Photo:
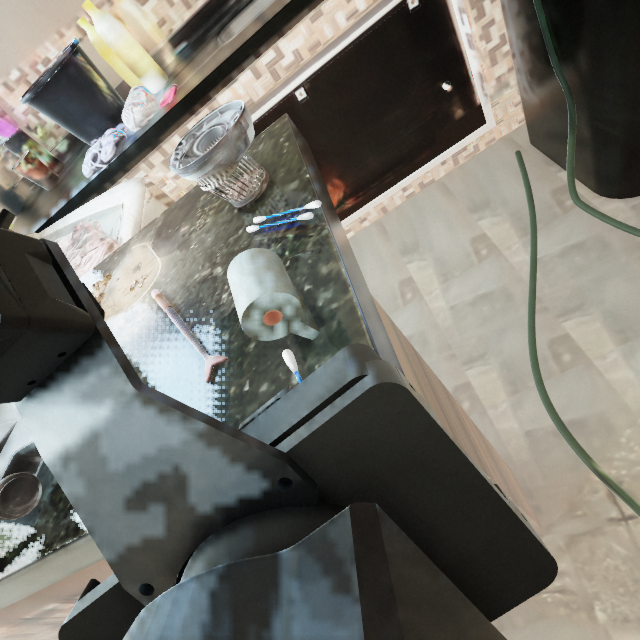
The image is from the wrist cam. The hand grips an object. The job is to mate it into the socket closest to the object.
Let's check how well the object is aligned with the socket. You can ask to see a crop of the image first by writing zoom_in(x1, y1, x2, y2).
zoom_in(220, 300, 330, 410)
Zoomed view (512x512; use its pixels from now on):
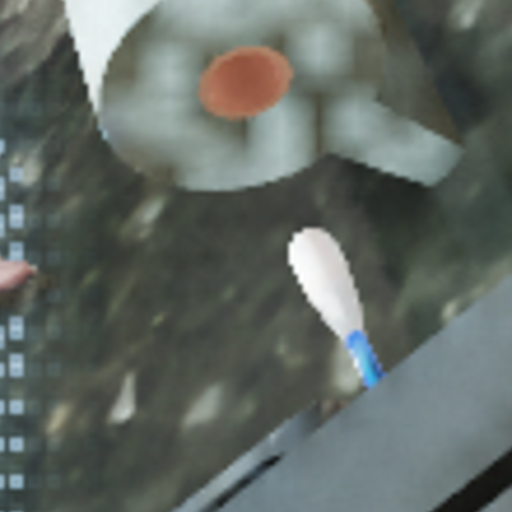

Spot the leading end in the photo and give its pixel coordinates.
(305, 235)

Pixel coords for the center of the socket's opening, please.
(245, 82)

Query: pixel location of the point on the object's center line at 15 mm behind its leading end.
(349, 327)

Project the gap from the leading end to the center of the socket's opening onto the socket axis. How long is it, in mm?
29.7 mm

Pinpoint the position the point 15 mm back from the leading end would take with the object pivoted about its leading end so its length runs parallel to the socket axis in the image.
(340, 330)

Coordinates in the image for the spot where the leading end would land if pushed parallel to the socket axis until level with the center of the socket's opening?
(244, 72)

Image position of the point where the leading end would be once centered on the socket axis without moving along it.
(306, 246)

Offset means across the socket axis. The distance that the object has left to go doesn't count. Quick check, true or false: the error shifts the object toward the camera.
True

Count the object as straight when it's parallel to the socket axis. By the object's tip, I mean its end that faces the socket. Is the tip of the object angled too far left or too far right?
Too far left
